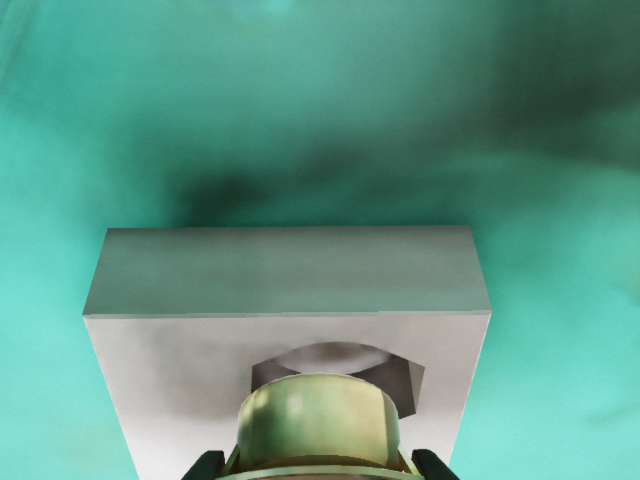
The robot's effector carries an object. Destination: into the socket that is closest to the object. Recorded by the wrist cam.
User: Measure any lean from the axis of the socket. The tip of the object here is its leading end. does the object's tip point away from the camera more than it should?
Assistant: no
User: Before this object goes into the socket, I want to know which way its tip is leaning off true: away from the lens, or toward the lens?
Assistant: Toward the lens
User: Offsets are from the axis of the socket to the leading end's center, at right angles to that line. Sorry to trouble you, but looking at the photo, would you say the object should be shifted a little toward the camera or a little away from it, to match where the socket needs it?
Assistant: away
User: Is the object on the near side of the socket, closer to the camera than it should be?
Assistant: Yes
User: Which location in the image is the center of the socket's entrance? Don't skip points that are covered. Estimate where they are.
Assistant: (334, 392)
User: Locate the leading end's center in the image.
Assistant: (317, 405)
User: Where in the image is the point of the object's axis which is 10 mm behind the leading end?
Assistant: (318, 463)
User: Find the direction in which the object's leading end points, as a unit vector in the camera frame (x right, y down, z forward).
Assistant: [-0.02, -0.75, 0.66]
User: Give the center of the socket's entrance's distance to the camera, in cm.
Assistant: 12.3 cm
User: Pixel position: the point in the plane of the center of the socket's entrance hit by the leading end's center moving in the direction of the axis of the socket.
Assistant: (317, 385)
